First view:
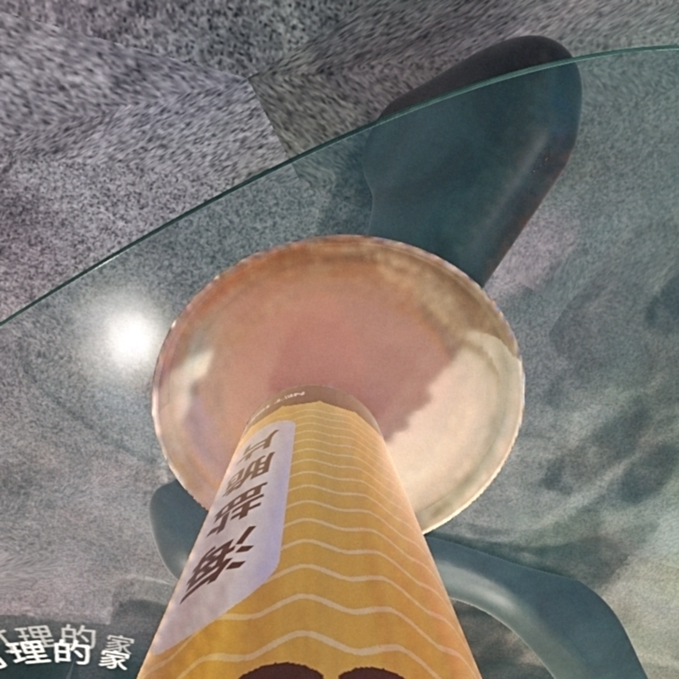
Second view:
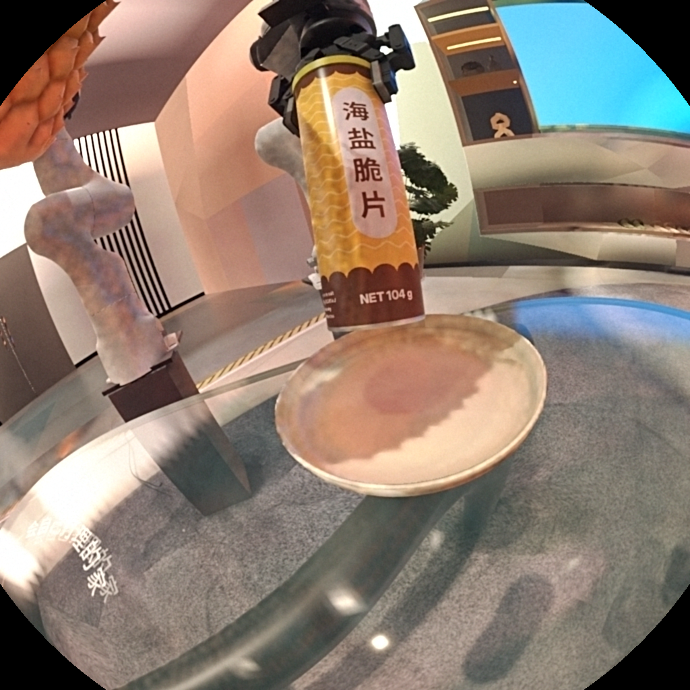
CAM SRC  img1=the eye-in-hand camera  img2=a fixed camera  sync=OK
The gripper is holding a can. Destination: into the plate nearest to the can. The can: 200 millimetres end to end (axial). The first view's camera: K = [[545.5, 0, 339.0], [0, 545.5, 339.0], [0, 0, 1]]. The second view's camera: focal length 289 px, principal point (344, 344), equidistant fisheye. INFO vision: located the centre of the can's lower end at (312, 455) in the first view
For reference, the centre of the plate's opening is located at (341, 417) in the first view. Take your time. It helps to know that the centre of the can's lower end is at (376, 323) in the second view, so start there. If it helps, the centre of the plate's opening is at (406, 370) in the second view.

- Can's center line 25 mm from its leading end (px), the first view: (312, 475)
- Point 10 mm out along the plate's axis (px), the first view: (341, 428)
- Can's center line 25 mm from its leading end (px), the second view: (371, 286)
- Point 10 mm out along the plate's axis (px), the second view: (403, 358)
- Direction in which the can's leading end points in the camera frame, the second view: [0.14, 0.98, 0.15]
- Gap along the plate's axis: 37 mm
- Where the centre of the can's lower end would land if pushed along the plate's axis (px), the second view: (387, 367)
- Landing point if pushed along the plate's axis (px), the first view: (312, 411)
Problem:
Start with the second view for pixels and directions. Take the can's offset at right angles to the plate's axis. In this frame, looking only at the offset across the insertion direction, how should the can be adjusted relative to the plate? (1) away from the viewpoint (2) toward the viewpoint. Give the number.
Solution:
2
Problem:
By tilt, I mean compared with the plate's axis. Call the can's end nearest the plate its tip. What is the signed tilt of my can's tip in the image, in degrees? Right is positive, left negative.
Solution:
-5°
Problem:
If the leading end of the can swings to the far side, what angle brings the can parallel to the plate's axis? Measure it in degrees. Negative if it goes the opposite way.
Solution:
17
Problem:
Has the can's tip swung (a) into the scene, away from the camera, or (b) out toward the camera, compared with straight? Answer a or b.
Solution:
b
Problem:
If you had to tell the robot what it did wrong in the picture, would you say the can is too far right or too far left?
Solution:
I'd say it's too far left.
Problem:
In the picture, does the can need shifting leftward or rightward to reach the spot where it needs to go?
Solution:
It needs shifting rightward.
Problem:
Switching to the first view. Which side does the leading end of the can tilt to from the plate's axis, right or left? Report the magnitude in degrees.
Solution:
1° left
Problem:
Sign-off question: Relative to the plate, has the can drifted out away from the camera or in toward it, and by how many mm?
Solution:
In toward the camera, 5 mm
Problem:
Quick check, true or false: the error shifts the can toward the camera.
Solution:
True
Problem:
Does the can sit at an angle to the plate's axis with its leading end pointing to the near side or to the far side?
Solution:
Far side
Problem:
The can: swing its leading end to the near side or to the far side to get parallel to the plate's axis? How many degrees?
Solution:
18° to the near side
